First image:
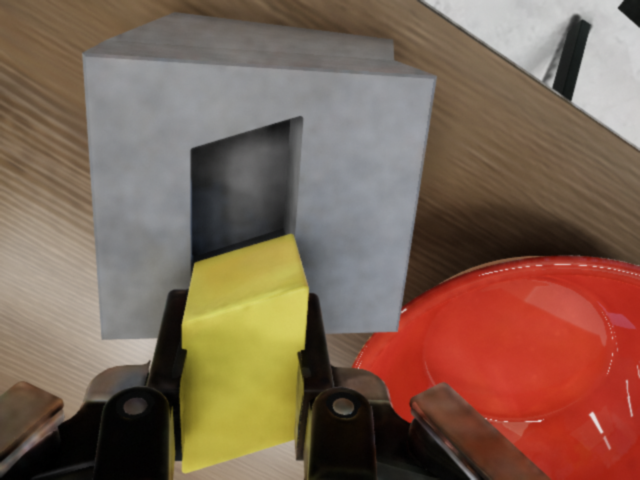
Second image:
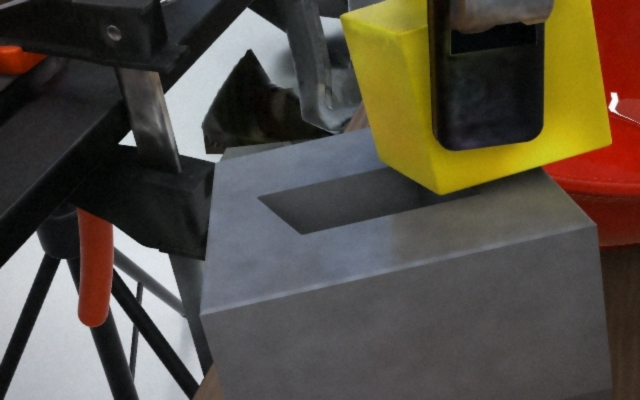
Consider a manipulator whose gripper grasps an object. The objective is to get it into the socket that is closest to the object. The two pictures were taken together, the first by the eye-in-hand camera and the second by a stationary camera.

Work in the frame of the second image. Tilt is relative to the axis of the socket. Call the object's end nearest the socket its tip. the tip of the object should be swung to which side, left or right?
left
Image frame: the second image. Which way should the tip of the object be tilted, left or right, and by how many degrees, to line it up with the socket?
Left, 4 degrees
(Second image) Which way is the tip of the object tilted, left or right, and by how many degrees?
Right, 4 degrees
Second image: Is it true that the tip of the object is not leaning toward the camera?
Yes
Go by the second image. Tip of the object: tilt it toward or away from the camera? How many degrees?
Toward, 5°
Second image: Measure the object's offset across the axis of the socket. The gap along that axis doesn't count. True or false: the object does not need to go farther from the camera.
True
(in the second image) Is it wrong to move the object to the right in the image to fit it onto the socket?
Yes
